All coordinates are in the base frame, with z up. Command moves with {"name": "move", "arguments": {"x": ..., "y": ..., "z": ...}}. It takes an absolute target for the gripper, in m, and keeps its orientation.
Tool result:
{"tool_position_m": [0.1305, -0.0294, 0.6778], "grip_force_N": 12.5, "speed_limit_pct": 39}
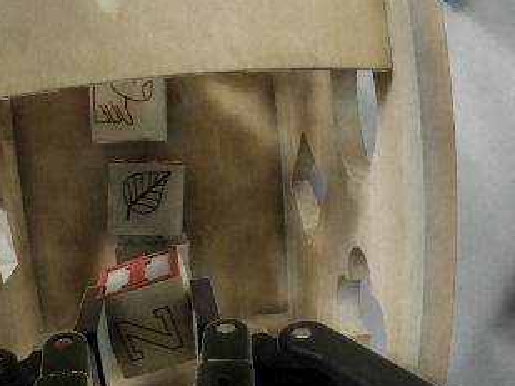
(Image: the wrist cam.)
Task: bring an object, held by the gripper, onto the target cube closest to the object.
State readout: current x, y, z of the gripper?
[0.1305, -0.0294, 0.6778]

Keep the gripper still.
{"name": "move", "arguments": {"x": 0.1305, "y": -0.0294, "z": 0.6778}}

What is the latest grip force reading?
12.5 N
